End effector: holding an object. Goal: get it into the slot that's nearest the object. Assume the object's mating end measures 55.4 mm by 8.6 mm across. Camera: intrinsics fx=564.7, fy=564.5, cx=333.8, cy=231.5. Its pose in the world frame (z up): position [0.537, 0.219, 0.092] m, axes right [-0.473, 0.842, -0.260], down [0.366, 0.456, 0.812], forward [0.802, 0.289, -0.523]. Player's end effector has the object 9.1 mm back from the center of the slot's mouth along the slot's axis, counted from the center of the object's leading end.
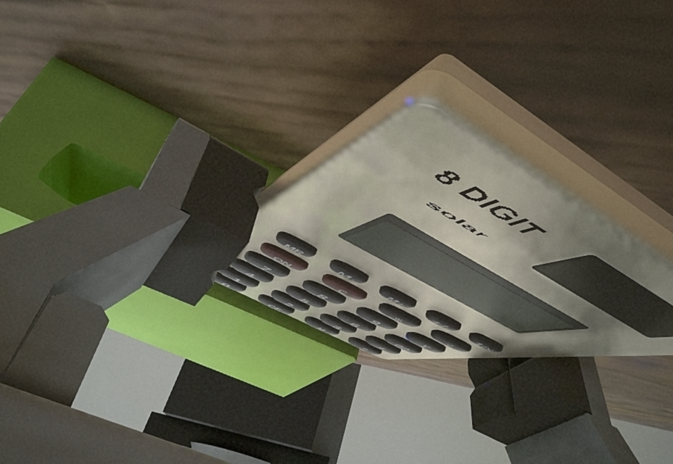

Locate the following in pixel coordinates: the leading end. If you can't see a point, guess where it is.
(289, 302)
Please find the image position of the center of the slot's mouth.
(173, 217)
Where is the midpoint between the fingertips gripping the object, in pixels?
(384, 260)
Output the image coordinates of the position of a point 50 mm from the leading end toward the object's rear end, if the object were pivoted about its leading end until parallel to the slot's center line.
(395, 206)
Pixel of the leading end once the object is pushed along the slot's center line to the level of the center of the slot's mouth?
(276, 313)
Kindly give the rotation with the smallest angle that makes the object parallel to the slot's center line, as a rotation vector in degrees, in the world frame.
[1, -9, 9]
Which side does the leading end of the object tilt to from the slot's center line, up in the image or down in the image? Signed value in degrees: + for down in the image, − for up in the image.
-12
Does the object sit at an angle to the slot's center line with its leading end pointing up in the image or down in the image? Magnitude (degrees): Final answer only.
up, 12°
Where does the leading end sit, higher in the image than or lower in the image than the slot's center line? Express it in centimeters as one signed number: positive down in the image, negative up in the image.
2.07
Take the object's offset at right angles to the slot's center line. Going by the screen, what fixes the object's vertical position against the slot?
Bring it higher
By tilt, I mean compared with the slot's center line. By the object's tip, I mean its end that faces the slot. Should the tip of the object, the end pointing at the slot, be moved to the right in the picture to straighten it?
Yes
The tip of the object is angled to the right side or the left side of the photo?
It is angled to the left side.
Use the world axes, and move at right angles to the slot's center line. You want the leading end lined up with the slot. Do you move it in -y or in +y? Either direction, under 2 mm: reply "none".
-y
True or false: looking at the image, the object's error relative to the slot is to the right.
True
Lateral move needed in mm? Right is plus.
-27.1 mm
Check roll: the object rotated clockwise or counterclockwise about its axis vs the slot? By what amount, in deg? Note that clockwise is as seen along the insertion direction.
counterclockwise, 1°
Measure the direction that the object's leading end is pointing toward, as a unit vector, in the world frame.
[0.98, -0.07, -0.16]
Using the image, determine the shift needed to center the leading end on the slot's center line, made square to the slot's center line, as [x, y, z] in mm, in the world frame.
[2.7, -31.8, -12.2]
